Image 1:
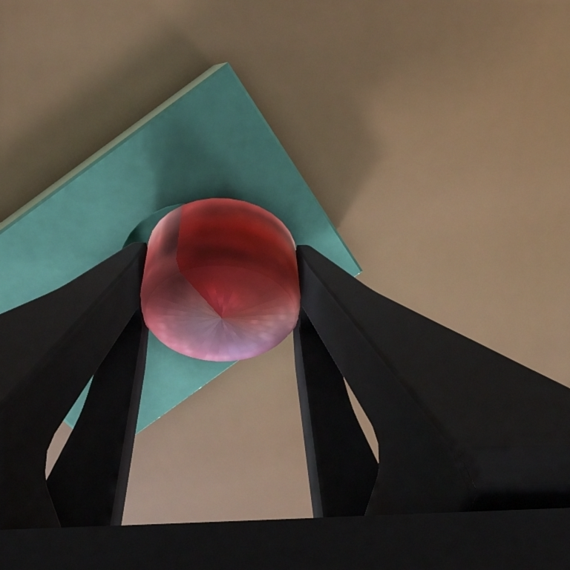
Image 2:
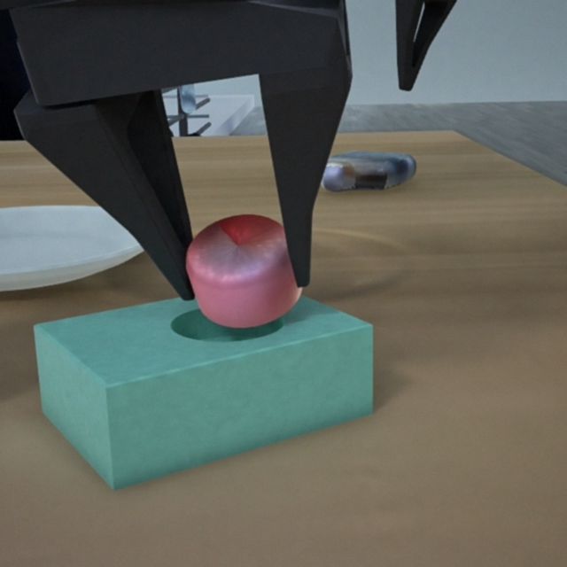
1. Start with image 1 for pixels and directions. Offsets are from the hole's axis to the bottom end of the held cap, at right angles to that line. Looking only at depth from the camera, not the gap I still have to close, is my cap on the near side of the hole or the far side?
It's on the near side.
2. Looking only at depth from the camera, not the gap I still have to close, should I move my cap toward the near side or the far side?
Toward the far side.
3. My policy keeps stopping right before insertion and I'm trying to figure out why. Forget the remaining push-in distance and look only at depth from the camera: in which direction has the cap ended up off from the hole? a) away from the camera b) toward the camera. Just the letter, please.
b
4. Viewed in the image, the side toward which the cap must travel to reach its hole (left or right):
Left
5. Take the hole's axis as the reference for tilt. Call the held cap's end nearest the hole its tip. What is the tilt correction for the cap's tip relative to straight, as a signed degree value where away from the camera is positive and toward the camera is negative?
+24°
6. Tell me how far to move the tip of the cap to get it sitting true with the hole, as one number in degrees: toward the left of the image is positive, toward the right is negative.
13°
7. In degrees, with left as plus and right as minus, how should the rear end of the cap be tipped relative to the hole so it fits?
-13°
